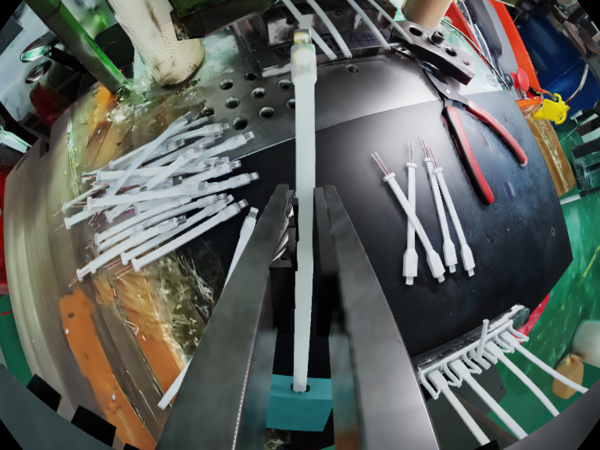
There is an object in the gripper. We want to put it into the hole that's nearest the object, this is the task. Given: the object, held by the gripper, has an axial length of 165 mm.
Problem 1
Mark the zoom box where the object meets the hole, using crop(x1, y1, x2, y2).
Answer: crop(250, 340, 350, 440)
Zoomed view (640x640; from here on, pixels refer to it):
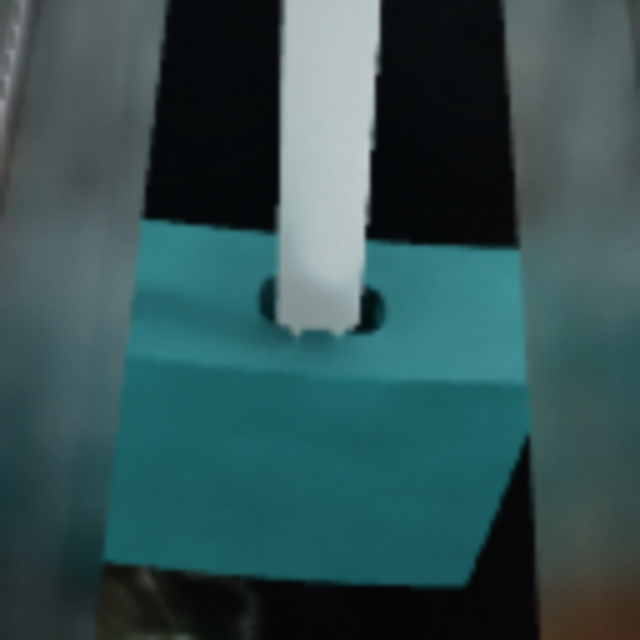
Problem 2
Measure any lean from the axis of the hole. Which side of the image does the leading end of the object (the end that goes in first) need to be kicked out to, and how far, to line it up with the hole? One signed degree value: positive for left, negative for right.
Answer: 7°
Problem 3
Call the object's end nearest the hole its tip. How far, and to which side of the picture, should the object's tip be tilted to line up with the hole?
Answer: 7° to the left
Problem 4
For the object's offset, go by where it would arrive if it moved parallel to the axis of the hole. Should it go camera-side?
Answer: No.
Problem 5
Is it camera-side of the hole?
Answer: Yes.
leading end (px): (317, 333)
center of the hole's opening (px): (322, 304)
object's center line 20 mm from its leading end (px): (317, 178)
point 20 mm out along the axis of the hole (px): (353, 153)
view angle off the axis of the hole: 39°
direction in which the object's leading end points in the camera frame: [0.00, 0.97, 0.23]
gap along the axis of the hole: 1 mm
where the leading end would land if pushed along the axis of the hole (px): (316, 338)
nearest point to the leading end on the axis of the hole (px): (323, 299)
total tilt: 7°
